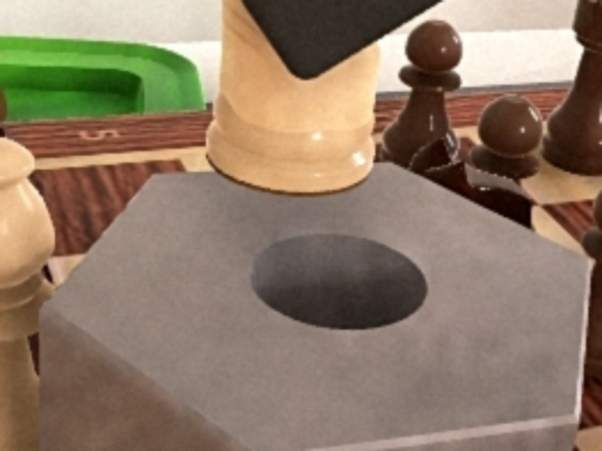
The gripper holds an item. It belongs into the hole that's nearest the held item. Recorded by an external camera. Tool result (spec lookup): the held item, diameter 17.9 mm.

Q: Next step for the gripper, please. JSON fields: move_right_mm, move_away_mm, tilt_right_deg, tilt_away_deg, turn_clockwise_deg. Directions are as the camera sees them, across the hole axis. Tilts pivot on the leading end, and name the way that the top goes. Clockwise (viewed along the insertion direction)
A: {"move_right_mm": 6.5, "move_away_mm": -9.2, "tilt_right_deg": -1, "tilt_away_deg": -2, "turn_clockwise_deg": 0}
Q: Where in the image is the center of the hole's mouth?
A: (338, 278)
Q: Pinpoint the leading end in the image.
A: (289, 159)
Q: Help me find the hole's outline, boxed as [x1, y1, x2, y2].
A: [249, 234, 427, 329]
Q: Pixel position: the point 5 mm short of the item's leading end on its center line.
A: (294, 116)
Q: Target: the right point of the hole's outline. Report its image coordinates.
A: (427, 287)
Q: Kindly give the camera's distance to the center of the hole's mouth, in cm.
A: 12.9 cm
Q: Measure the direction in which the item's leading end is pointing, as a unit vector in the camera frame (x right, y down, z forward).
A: [-0.13, 0.91, 0.40]
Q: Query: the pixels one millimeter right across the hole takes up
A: 9.6
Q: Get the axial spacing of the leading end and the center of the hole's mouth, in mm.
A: 8.7 mm
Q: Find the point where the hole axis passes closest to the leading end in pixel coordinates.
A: (347, 205)
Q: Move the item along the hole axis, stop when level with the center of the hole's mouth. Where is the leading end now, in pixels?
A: (283, 229)
